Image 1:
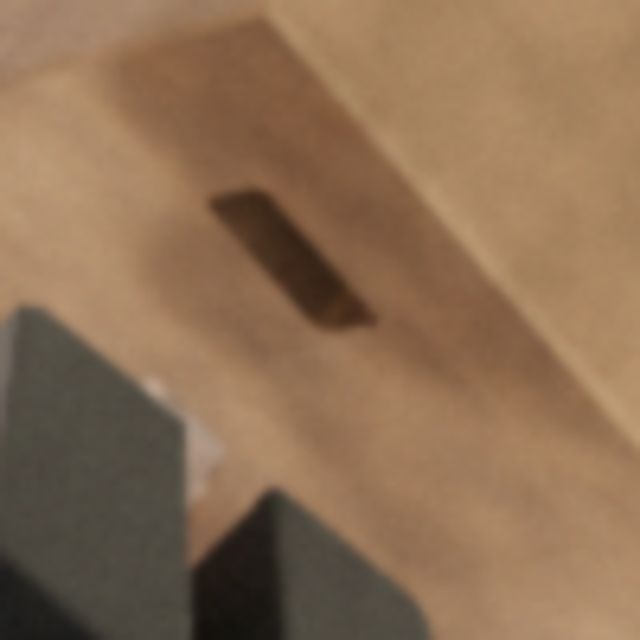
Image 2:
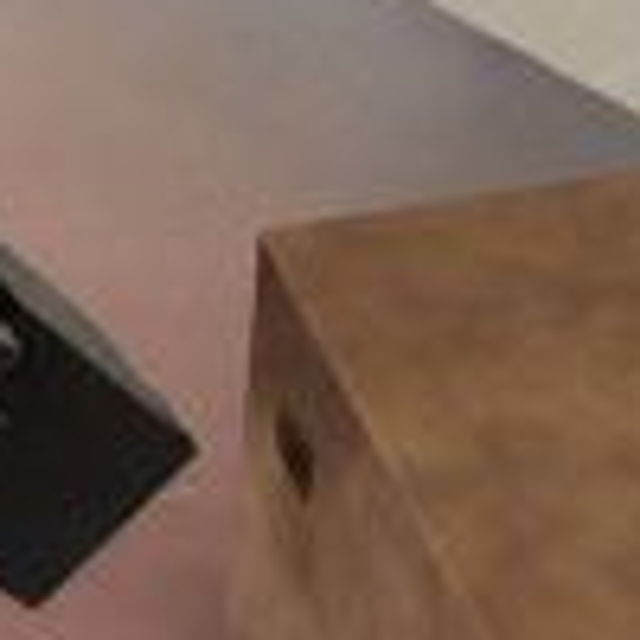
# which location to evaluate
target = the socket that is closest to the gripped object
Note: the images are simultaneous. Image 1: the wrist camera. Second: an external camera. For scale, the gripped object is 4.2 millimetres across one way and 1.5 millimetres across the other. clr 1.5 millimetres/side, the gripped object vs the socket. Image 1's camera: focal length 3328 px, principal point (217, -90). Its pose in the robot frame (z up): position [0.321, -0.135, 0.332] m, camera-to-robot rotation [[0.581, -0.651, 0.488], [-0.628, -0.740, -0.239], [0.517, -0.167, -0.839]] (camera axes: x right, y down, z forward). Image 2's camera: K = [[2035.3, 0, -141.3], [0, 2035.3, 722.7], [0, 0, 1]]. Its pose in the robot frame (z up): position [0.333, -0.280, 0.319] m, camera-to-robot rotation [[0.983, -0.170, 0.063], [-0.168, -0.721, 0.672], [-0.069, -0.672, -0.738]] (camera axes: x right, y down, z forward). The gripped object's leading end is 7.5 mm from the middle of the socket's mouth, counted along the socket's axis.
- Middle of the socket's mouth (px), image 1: (291, 261)
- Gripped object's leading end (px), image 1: (183, 412)
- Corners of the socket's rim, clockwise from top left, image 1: (201, 199), (262, 186), (383, 324), (319, 332)
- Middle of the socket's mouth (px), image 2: (294, 451)
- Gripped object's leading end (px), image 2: (189, 470)
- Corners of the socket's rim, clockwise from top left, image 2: (280, 394), (313, 459), (307, 509), (275, 444)
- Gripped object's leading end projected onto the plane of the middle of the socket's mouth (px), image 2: (295, 453)
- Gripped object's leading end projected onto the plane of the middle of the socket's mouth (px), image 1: (300, 267)
